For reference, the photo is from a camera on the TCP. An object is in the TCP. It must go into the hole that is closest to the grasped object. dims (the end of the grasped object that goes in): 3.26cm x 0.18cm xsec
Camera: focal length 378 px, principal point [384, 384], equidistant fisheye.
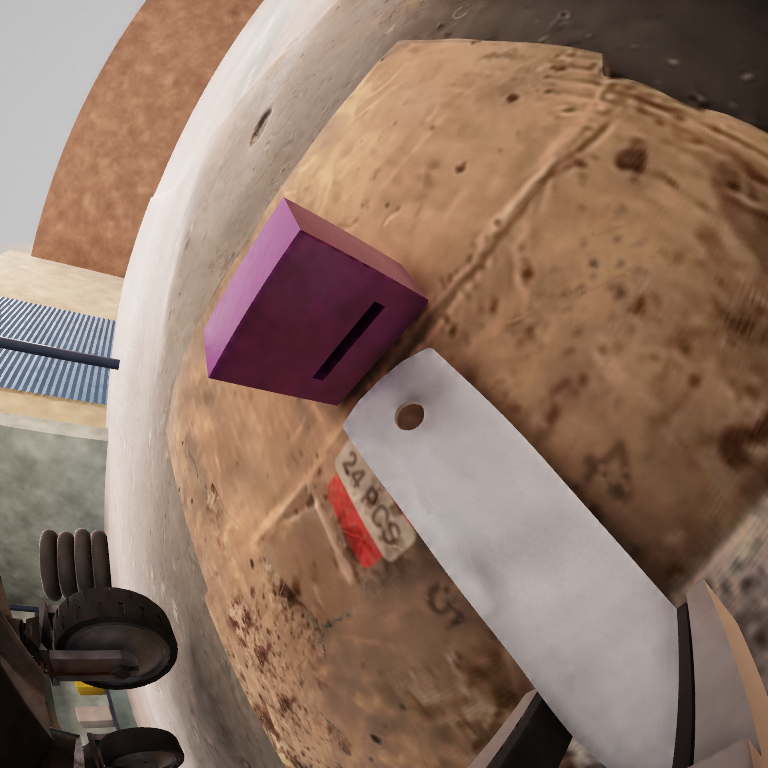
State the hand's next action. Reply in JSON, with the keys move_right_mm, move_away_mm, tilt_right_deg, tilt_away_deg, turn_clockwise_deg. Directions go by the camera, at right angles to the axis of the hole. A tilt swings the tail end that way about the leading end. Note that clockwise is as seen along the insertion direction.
{"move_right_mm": -4.6, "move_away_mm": 7.4, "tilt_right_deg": -9, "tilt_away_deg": 4, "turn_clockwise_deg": -20}

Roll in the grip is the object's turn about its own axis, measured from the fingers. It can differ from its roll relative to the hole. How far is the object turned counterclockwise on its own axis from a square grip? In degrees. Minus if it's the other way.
-22
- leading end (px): [382, 379]
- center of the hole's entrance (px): [346, 343]
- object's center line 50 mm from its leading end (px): [499, 522]
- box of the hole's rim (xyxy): [312, 301, 385, 380]
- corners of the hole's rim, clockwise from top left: [374, 301], [385, 306], [323, 380], [312, 377]
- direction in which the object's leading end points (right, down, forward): [-0.50, -0.61, 0.62]
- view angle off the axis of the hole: 47°
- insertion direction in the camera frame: [-0.38, -0.73, 0.57]

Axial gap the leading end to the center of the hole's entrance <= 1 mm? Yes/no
no
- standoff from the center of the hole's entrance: 25.1 mm
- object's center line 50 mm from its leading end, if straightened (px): [469, 544]
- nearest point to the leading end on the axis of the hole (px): [374, 400]
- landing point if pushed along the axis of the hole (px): [352, 323]
